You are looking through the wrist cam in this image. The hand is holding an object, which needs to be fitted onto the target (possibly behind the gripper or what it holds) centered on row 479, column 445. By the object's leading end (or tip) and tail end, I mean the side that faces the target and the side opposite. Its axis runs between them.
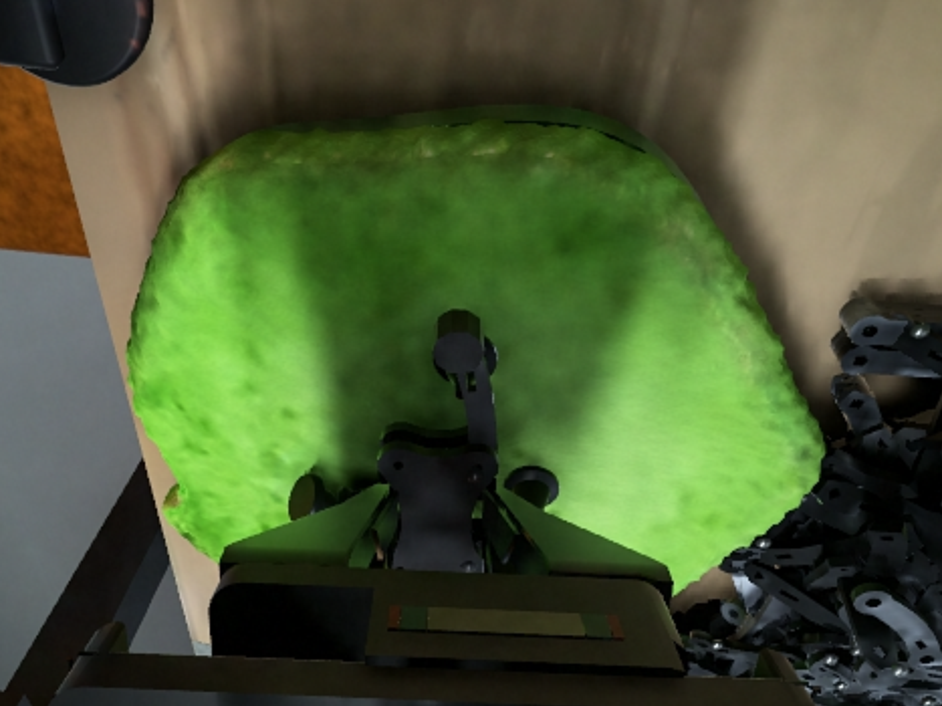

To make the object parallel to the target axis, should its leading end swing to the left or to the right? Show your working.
Leading end at (437, 494)
10 mm back along its center line: (436, 522)
If it were straight, that would be at (433, 523)
The difference has a component of 3.0 px to the right
At about 3.95 px/mm, that's 3.0 / 3.95 = 0.8 mm
Its tail end leans asin(0.8 / 10) = 5° that way, so its leading end points to the left
Answer: Right
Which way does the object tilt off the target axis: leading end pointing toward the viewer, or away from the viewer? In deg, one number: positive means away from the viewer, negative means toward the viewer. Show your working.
Leading end at (437, 494)
10 mm back along its center line: (436, 522)
If it were straight, that would be at (433, 523)
The difference has a component of 0.4 px toward the viewer
At about 2.63 px/mm, that's 0.4 / 2.63 = 0.2 mm
Its tail end leans asin(0.2 / 10) = 1° that way, so its leading end points away from the viewer
Answer: +1
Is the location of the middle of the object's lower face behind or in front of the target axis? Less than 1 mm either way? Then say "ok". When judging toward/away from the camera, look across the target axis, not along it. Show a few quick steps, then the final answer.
Leading end at (437, 494), target at (445, 479)
Gap along the axis ≈ 13.3 mm
Pushed straight on, it lands at (442, 459)
Its miss has a component of 19.6 px toward the viewer
Scale that way ≈ 2.54 px/mm
Offset = 19.6 / 2.54 = 7.7 mm
Answer: In front
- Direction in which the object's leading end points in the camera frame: [0.01, -0.62, 0.79]
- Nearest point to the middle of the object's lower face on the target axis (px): (440, 514)
